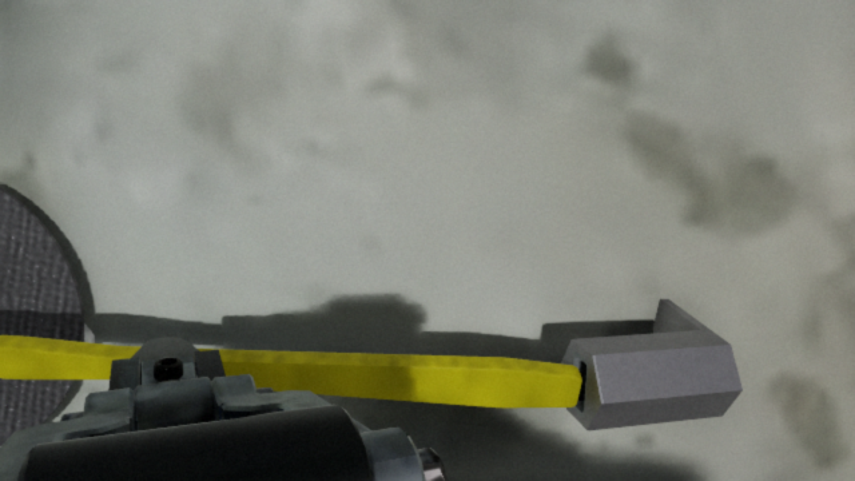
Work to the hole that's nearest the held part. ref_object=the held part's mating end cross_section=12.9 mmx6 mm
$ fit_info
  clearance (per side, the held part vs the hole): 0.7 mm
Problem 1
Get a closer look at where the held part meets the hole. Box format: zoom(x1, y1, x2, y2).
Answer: zoom(400, 281, 600, 481)
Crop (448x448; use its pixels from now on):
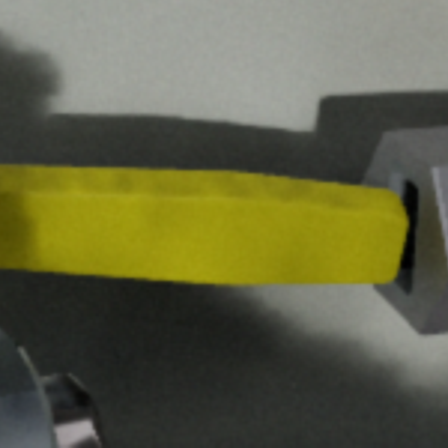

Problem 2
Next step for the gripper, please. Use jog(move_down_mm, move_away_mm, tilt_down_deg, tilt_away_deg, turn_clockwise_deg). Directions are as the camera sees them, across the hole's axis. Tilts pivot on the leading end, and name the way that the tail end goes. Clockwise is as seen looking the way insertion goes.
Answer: jog(-0.7, 3.4, 8, -8, -13)

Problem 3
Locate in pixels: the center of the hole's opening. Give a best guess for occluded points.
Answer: (401, 231)

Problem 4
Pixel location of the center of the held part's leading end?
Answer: (399, 237)

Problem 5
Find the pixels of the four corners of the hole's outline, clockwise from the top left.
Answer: (390, 165), (419, 187), (411, 298), (383, 272)

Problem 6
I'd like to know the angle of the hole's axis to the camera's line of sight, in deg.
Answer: 64°

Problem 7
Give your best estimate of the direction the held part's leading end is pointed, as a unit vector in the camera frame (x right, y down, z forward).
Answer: [1.00, 0.07, 0.06]

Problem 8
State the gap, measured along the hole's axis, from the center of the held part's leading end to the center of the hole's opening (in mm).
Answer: 2.1 mm

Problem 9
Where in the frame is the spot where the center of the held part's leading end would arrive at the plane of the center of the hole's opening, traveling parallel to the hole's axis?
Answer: (414, 235)

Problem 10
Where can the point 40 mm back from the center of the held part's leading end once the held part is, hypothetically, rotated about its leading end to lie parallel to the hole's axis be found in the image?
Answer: (74, 266)

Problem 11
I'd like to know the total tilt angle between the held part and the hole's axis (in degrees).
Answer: 11°
